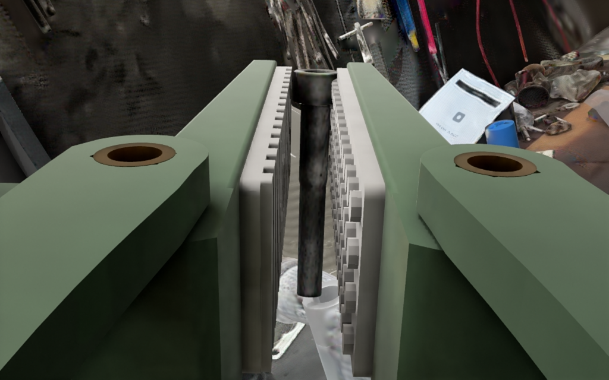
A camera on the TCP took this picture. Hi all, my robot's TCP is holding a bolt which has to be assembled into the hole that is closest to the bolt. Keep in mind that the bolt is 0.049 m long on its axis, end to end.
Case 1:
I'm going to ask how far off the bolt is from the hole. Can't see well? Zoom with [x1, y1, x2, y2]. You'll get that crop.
[200, 170, 400, 370]
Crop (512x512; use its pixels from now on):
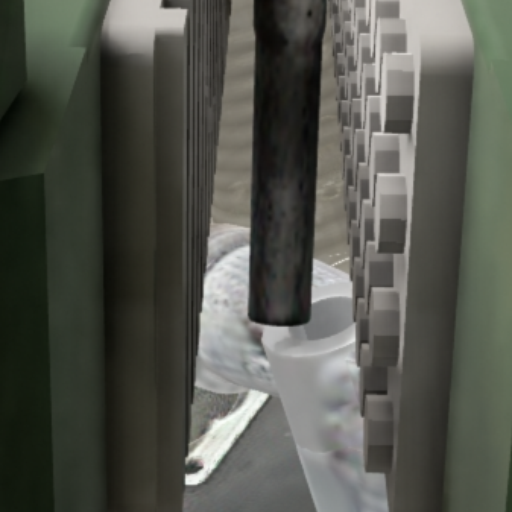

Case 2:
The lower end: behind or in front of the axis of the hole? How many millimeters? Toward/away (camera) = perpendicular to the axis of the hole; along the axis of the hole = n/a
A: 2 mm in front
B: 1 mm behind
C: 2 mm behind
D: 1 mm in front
A

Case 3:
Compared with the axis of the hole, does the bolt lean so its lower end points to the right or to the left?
left

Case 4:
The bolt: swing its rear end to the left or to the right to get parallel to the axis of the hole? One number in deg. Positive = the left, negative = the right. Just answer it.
18
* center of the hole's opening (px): (324, 316)
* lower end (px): (279, 321)
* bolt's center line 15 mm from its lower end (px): (284, 162)
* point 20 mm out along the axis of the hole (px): (257, 116)
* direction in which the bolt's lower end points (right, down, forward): [-0.03, 0.94, 0.35]
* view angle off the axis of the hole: 61 deg
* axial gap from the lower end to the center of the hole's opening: 2 mm
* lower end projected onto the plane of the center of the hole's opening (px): (286, 343)
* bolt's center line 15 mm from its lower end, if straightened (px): (226, 169)
